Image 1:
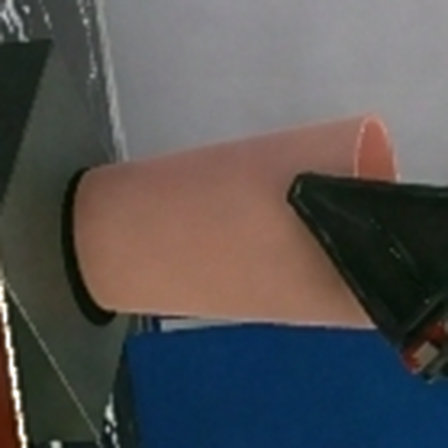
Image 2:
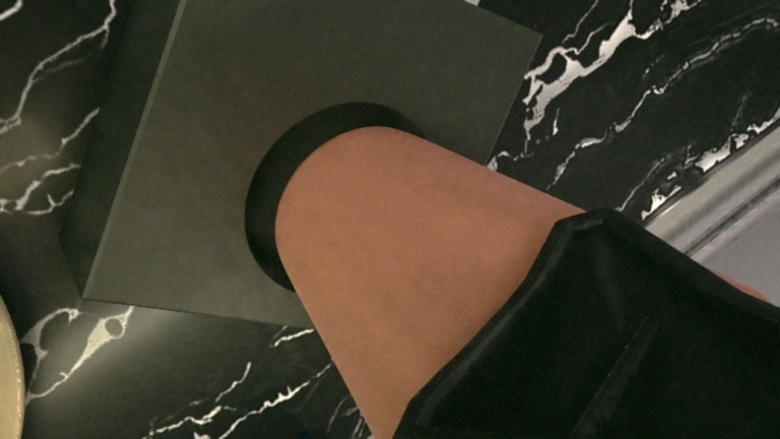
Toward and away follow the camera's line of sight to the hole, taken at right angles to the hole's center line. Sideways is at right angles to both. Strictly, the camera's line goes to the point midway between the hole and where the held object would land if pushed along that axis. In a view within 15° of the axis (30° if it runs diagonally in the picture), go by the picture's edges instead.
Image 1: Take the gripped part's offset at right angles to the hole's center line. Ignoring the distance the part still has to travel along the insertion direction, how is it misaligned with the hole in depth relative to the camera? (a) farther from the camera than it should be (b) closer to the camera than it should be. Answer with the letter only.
a

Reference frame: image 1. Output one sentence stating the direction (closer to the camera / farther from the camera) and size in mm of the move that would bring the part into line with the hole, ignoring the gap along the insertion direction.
Move it 6 mm closer to the camera.

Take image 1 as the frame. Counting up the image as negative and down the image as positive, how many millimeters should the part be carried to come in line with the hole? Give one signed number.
+3 mm

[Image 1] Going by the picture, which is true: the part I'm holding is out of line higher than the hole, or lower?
higher
